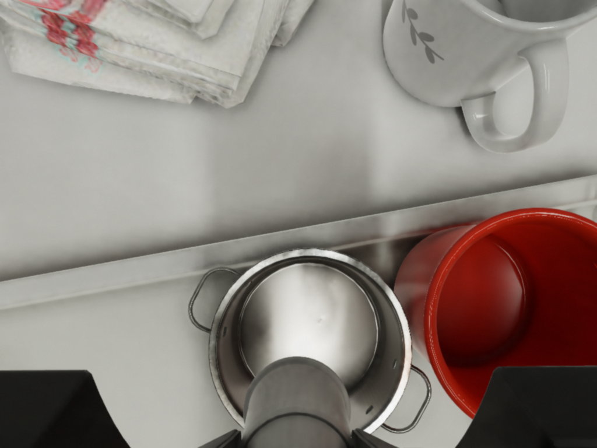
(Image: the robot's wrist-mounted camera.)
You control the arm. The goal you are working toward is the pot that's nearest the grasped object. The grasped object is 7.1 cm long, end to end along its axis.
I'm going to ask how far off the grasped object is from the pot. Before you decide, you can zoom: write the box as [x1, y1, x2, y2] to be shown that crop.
[80, 78, 450, 448]
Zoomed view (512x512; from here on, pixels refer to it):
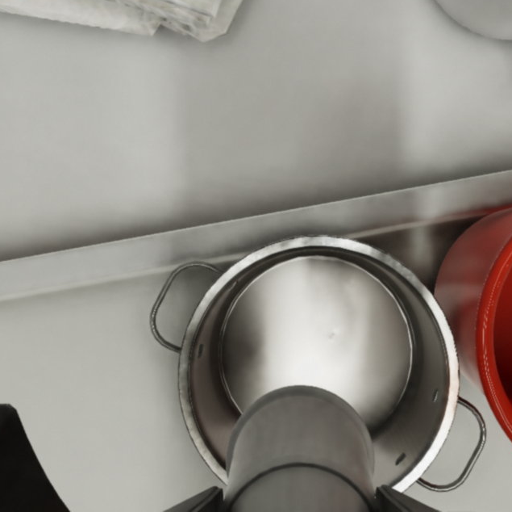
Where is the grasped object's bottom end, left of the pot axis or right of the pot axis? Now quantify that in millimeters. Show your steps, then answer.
Leading end at (300, 458), pot at (318, 376)
Gap along the axis ≈ 19.7 mm
Pushed straight in, it lands at (300, 435)
Its miss has a component of 20.2 px left
Scale that way ≈ 2.87 px/mm
Offset = 20.2 / 2.87 = 7.0 mm
Answer: left, 7.0 mm
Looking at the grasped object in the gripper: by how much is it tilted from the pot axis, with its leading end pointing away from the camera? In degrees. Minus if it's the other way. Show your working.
If it were straight, the grasped object would be seen about 21° from end-on
It's seen about 21° from end-on
Its back end leans 21 - 21 = 0°
Answer: 0
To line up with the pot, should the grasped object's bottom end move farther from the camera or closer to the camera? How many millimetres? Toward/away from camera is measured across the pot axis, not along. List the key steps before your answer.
Leading end at (300, 458), pot at (318, 376)
Gap along the axis ≈ 19.7 mm
Pushed straight in, it lands at (300, 435)
Its miss has a component of 58.3 px farther from the camera
Scale that way ≈ 2.91 px/mm
Offset = 58.3 / 2.91 = 20.0 mm
Answer: closer, 20.0 mm
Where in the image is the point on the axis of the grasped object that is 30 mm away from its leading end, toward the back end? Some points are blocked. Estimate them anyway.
(300, 503)
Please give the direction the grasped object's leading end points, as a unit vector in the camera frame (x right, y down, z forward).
[0.00, 0.05, 1.00]
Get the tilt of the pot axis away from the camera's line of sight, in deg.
14°
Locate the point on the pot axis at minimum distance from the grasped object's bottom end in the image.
(320, 393)
